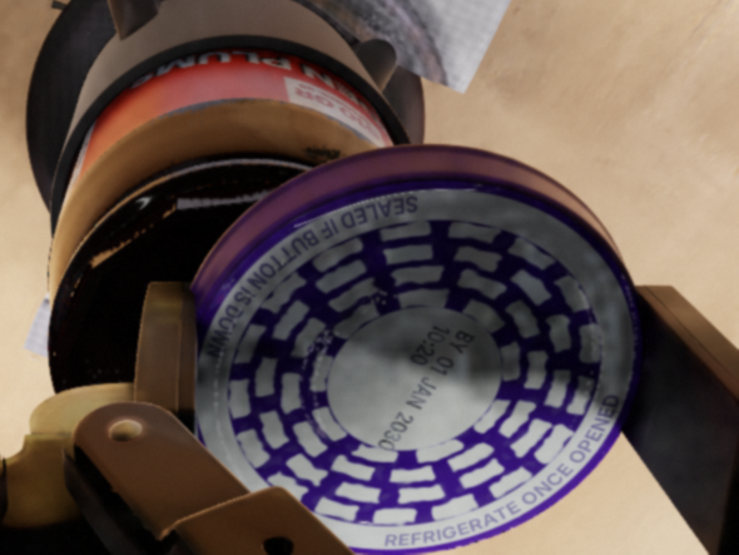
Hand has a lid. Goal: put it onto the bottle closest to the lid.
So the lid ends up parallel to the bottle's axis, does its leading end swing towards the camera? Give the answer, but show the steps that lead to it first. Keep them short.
Leading end at (405, 349)
10 mm back along its center line: (417, 390)
If it were straight, that would be at (417, 383)
The difference has a component of 8.0 px away from the camera
At about 6.27 px/mm, that's 8.0 / 6.27 = 1.3 mm
Its tail end leans asin(1.3 / 10) = 7° that way, so its leading end points towards the camera
=> No
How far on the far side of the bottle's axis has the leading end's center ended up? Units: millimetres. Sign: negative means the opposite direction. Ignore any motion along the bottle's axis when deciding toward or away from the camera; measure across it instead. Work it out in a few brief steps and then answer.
Leading end at (405, 349), bottle at (251, 381)
Gap along the axis ≈ 6.2 mm
Pushed straight on, it lands at (398, 330)
Its miss has a component of 20.1 px towards the camera
Scale that way ≈ 5.79 px/mm
Offset = 20.1 / 5.79 = 3.5 mm
=> -3.5
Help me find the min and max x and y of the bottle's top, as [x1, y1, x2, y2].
[56, 200, 440, 542]
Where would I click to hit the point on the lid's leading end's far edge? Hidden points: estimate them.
(433, 517)
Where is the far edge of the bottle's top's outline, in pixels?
(288, 540)
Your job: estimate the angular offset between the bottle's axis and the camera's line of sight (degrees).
29
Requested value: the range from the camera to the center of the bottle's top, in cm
17.6 cm
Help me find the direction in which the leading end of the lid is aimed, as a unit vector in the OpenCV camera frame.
[-0.06, -0.46, 0.89]
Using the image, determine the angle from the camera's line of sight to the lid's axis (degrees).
37
